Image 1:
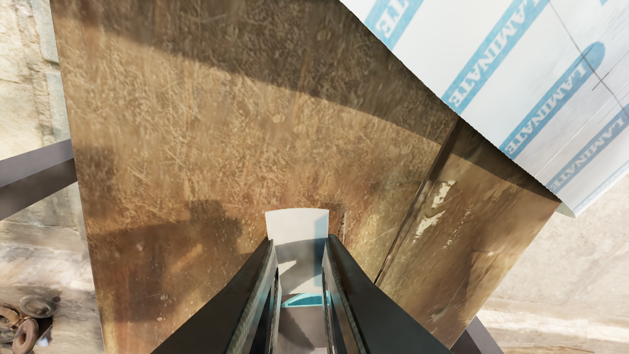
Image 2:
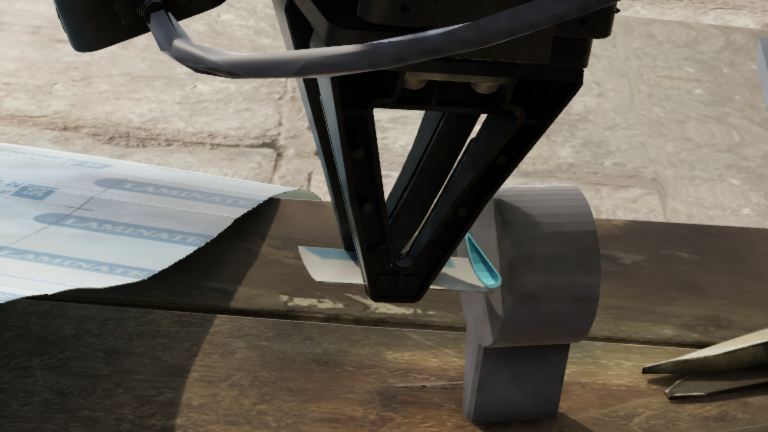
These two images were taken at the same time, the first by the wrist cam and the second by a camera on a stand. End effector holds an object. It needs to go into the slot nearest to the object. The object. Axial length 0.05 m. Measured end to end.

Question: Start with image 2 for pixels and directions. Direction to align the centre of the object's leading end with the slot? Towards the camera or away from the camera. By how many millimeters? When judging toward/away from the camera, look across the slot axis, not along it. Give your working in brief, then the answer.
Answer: Image 2: leading end at (479, 277), slot at (481, 267)
Image 1: leading end at (300, 294), slot at (317, 297)
Let g be the gap along the axis, d the offset away from image 2's camera, and s the offset downward in image 2
s ≈ 3.0 mm
In image 2 it looks 0.8 mm out along the axis: 0.95 g + 0.32 d = 0.8
In image 1 it looks -7.8 mm across the axis (right is positive): 0.87 d - 0.5 s = -7.8
Solving: g = 3.3 mm, d = -7.2 mm
Answer: away, 7.2 mm
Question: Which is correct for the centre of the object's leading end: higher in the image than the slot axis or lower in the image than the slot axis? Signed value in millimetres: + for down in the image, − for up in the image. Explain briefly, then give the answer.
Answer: Leading end at (479, 277), slot at (481, 267)
Gap along the axis ≈ 3.2 mm
Pushed straight in, it lands at (490, 277)
Its miss has a component of 10.8 px down in the image
Scale that way ≈ 3.58 px/mm
Offset = 10.8 / 3.58 = 3.0 mm
Answer: 3.0
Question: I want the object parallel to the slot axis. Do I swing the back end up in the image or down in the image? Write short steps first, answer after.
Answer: Leading end at (479, 277)
50 mm back along its center line: (307, 266)
If it were straight, that would be at (304, 284)
The difference has a component of 18.5 px up in the image
At about 3.7 px/mm, that's 18.5 / 3.7 = 5.0 mm
Its back end leans asin(5.0 / 50) = 6° that way, so its leading end points down in the image
Answer: down
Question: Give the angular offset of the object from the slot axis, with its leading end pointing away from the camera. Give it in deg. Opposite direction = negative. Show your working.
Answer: If it were straight, the object would be seen about 71° from end-on
It's seen about 69° from end-on
Its back end leans 71 - 69 = 2° towards the camera, so its leading end points away from the camera
Answer: 2
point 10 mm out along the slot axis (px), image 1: (317, 282)
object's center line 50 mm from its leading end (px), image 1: (297, 209)
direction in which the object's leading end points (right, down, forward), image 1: [0.00, 0.86, 0.52]
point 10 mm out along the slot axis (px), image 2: (447, 268)
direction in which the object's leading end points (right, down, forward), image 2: [0.94, 0.07, 0.32]
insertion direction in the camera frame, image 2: [0.96, -0.03, 0.28]
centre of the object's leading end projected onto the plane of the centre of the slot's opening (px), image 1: (301, 298)
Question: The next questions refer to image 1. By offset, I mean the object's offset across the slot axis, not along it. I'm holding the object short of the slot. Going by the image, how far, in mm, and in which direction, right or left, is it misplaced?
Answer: 7.8 mm, left
